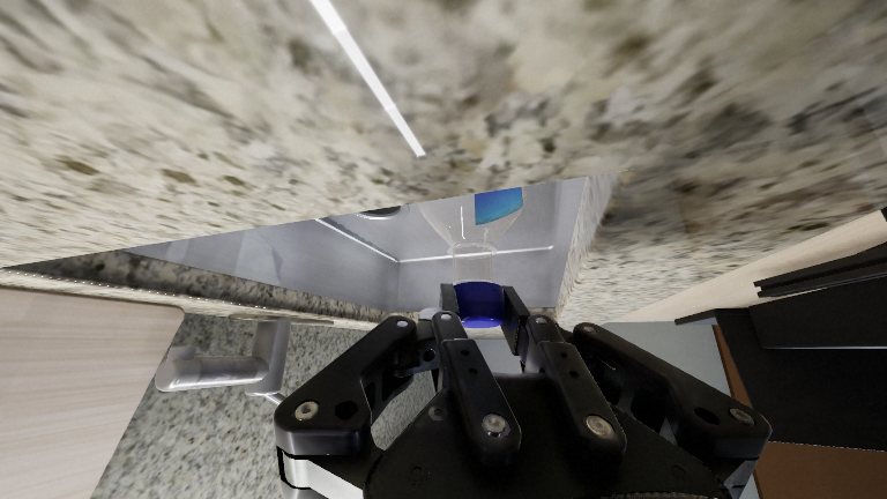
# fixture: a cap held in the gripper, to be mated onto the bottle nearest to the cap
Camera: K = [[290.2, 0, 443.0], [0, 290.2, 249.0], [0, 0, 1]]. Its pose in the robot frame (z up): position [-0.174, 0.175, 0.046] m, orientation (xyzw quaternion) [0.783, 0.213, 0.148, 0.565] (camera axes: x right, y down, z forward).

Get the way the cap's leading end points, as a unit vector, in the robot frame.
[0.06, -0.08, -0.99]
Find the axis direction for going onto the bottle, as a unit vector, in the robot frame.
[0.00, 0.00, -1.00]
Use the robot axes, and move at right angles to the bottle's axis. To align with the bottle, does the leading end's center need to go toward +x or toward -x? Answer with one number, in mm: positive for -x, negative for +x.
-6
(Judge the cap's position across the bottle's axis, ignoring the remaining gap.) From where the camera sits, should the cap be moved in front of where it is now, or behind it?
behind
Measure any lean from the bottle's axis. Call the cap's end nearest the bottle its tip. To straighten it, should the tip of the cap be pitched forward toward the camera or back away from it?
The tip should be pitched forward toward the camera.
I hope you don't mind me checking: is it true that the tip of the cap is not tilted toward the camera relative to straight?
Yes
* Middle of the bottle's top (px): (472,283)
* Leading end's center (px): (476,289)
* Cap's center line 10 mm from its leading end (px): (477,306)
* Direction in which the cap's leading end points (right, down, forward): [0.02, -0.91, 0.41]
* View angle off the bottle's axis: 78 degrees
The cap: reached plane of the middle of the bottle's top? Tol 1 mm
No
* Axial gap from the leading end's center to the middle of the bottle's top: 6 mm
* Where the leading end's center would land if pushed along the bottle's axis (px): (476,278)
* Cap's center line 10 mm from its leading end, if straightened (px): (477,307)
